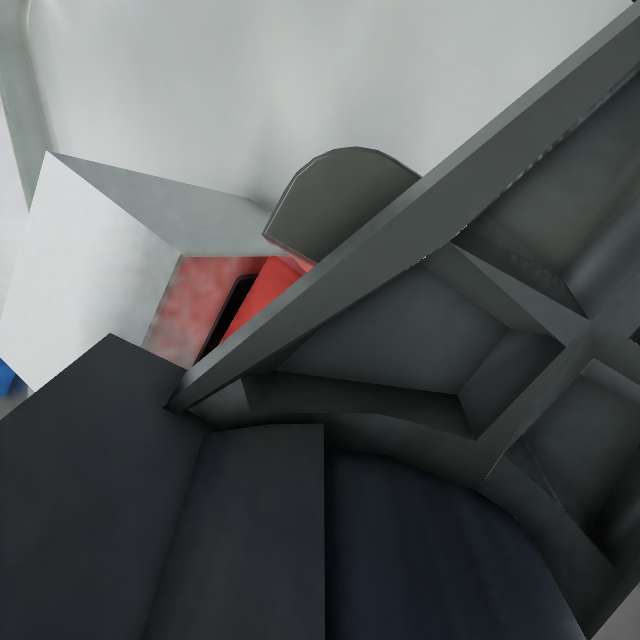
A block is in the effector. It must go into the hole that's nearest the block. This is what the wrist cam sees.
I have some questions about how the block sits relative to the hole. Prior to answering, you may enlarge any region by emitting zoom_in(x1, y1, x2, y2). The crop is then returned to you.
zoom_in(170, 120, 450, 400)
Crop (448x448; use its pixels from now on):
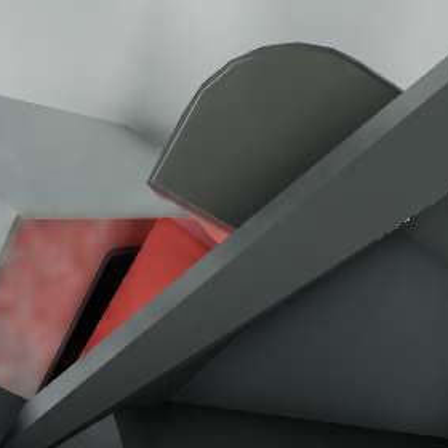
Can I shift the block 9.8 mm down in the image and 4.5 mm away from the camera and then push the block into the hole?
Not yet. Roll the block 2° counterclockwise, as seen from its tail end. Then make that move, and slide it straight in.
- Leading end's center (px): [158, 289]
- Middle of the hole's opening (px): [126, 323]
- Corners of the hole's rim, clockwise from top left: [110, 255], [206, 246], [136, 370], [30, 414]
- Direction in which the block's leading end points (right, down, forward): [-0.78, -0.59, 0.21]
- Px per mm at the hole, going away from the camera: 1.8
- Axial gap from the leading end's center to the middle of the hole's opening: 2.8 mm
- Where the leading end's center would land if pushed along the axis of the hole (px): [148, 281]
